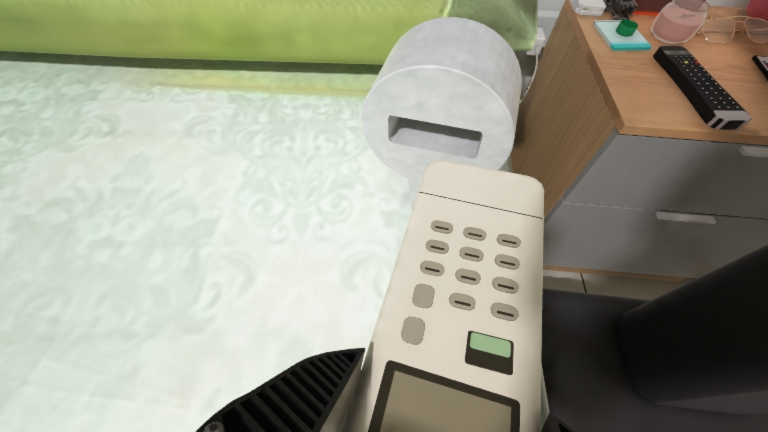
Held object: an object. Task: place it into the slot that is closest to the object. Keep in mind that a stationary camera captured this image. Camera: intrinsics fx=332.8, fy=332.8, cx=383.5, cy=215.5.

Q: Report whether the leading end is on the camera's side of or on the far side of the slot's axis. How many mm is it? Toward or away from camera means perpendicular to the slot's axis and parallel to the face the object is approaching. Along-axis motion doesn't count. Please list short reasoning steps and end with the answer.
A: Leading end at [481, 179], slot at [432, 137]
Gap along the axis ≈ 37.5 mm
Pushed straight in, it lands at [490, 131]
Its miss has a component of 18.0 px towards the camera
Scale that way ≈ 1.29 px/mm
Offset = 18.0 / 1.29 = 14.0 mm
=> camera's side, 14.0 mm

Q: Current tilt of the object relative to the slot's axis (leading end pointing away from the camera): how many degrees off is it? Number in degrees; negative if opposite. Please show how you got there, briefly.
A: Leading end at [481, 179]
50 mm back along its center line: [467, 260]
If it were straight, that would be at [464, 264]
The difference has a component of 4.4 px towards the camera
At about 1.11 px/mm, that's 4.4 / 1.11 = 4.0 mm
Its back end leans asin(4.0 / 50) = 5° that way, so its leading end points away from the camera
=> +5

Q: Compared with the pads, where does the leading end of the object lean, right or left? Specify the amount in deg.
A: left, 1°

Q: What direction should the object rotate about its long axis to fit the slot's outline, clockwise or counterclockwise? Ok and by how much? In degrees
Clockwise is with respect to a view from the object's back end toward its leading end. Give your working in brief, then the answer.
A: Across its leading end, its midline runs from [434, 171] to [530, 189]
Matched to the slot, that would run from [434, 170] to [530, 189]
So it's rolled about 1° counterclockwise
=> clockwise, 1°

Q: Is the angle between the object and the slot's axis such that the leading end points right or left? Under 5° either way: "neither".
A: neither

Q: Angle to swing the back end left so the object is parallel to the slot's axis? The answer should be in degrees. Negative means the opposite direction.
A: +1

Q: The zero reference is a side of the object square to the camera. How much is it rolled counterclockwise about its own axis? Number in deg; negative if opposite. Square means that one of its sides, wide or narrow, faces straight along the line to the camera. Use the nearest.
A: -5

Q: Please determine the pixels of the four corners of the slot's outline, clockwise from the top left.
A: [387, 114], [483, 132], [476, 159], [388, 142]

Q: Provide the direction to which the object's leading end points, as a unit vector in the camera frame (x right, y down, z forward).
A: [0.29, -0.75, 0.59]
